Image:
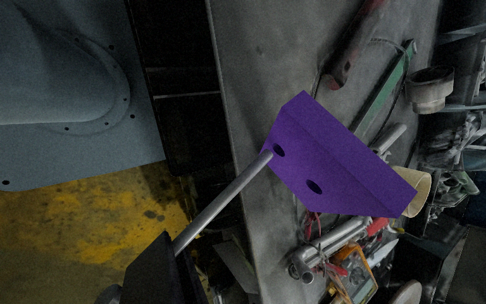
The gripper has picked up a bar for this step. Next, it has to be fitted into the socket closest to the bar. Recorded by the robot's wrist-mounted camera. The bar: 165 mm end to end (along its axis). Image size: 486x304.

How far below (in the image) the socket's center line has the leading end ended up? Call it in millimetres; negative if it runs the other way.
-3

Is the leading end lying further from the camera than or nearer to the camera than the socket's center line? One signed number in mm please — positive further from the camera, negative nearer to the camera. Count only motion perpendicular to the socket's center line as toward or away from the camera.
2

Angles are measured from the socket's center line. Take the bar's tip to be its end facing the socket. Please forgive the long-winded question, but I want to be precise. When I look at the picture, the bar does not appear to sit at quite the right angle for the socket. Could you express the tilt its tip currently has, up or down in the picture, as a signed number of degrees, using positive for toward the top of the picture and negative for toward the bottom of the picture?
+5°

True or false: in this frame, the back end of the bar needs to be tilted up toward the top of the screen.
True

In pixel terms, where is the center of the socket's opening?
(277, 149)

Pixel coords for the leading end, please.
(269, 152)

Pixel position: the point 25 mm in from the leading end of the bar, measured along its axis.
(248, 173)

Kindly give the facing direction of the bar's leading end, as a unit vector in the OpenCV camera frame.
[0.70, -0.66, 0.26]

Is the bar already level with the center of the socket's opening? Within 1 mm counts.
No

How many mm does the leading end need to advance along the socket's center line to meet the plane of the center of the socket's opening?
6 mm

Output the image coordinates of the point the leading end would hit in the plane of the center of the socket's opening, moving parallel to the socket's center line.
(275, 147)

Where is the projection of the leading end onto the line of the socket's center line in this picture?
(272, 154)
